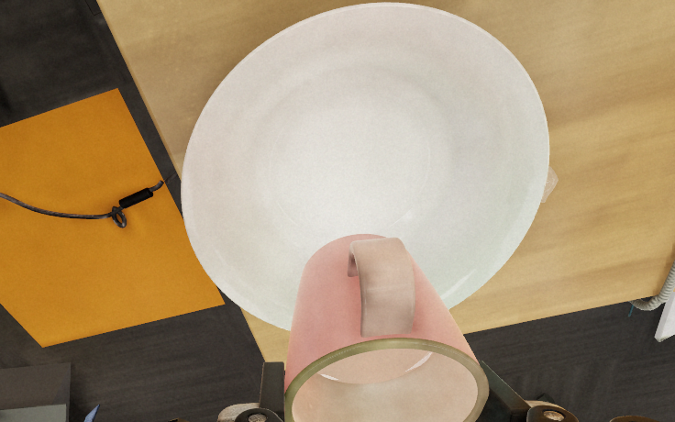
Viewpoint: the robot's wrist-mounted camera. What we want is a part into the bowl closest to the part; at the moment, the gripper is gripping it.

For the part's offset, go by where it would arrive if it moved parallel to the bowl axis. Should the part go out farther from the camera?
No

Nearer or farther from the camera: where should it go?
nearer

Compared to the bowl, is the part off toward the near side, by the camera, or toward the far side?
Toward the far side, 17 mm.

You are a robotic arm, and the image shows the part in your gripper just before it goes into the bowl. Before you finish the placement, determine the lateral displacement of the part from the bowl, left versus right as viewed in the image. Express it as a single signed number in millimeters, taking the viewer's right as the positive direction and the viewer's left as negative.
-9 mm

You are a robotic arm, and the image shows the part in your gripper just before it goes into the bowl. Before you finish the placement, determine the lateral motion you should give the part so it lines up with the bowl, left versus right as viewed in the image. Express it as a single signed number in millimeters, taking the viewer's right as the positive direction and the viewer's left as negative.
+9 mm

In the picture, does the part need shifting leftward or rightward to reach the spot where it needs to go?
It needs shifting rightward.
